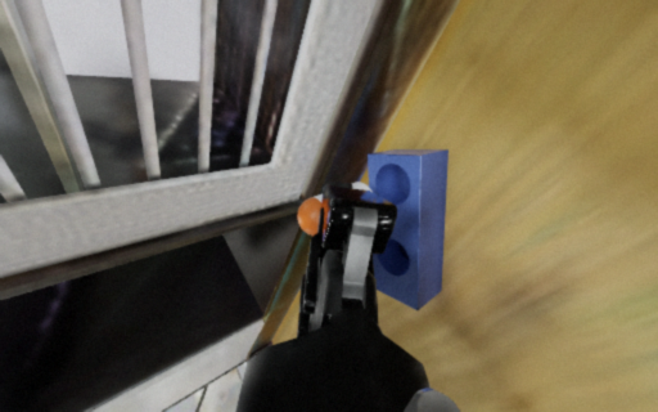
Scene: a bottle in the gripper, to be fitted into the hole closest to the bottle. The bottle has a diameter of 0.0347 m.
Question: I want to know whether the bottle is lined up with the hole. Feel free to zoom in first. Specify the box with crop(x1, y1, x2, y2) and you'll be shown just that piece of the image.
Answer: crop(240, 80, 430, 270)
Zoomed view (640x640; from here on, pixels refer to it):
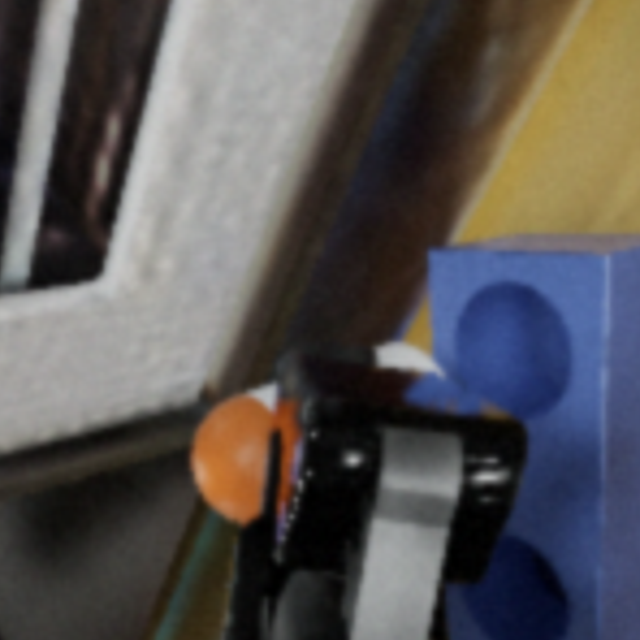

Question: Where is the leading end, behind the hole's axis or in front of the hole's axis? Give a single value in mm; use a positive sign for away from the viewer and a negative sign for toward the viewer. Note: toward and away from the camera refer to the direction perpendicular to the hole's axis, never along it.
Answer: +4.5

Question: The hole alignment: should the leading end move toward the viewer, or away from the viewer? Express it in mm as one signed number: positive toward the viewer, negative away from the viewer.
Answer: +4.5

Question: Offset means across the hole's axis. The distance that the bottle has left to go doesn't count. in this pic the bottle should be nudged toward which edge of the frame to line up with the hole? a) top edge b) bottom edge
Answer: a

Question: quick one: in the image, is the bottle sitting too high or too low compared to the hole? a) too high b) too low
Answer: b

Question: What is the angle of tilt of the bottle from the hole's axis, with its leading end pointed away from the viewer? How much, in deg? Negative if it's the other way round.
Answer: -4

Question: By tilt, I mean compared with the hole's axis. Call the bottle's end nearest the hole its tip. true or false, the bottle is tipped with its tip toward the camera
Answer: true
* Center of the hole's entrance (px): (510, 352)
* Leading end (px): (408, 410)
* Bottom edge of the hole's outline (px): (531, 421)
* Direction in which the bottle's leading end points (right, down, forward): [0.80, -0.24, 0.55]
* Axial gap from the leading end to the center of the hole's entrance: 38.8 mm
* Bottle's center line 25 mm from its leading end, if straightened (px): (335, 434)
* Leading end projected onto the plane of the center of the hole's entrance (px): (504, 379)
